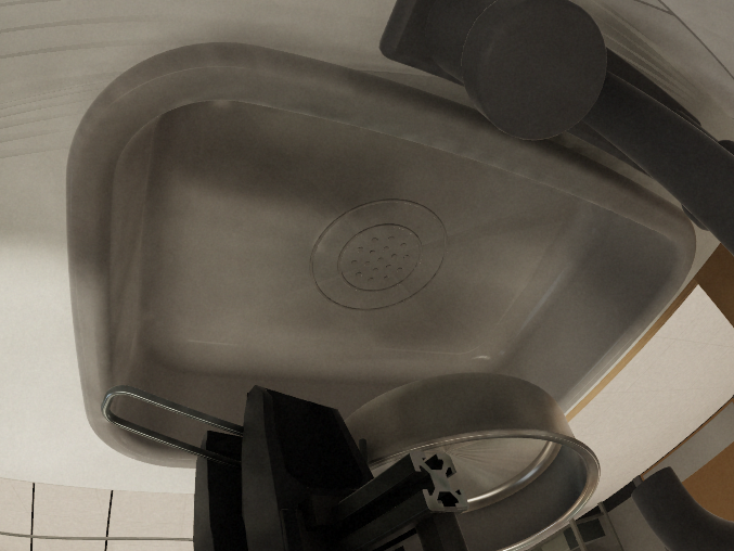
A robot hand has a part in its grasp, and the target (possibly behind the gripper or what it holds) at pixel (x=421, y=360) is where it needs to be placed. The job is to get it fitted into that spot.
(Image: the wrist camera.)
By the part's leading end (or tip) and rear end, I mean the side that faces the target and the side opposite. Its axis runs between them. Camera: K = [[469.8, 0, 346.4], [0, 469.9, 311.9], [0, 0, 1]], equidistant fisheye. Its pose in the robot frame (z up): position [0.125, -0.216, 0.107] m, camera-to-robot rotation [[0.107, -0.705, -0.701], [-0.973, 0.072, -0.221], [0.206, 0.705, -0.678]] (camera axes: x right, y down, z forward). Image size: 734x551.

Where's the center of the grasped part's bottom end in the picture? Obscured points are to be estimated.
(445, 450)
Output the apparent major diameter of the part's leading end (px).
233
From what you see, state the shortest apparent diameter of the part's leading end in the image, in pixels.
130
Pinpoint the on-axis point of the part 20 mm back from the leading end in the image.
(454, 498)
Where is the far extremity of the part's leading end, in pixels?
(462, 500)
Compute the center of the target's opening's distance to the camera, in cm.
17.8 cm
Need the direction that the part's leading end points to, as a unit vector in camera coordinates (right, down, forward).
[-0.03, -0.62, 0.78]
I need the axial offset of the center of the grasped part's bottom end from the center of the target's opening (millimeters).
32
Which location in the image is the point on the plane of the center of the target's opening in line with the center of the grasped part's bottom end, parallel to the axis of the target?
(419, 381)
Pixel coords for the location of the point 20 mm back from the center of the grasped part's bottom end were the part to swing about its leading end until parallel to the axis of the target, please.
(462, 499)
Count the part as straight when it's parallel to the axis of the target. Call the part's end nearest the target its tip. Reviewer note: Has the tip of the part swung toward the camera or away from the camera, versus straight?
The tip has swung 11° away from the camera.
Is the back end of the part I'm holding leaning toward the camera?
Yes.
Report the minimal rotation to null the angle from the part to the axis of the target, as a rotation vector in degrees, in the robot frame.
[11, -7, 0]
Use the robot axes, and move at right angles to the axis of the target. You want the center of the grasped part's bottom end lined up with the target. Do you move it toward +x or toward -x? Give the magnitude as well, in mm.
14 mm +x
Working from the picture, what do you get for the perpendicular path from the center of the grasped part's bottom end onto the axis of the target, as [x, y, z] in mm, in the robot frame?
[14.2, 2.9, 0.0]
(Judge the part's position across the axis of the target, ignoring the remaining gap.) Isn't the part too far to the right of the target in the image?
No
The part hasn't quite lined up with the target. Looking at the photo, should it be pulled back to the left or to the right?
It should be pulled back to the right.
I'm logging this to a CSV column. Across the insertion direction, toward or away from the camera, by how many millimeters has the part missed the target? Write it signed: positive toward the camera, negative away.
-14
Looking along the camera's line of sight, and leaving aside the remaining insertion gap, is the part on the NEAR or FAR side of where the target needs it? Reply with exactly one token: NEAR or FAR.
FAR
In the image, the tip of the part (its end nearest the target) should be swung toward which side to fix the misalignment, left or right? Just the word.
left
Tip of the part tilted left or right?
Right
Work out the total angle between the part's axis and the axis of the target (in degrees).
13
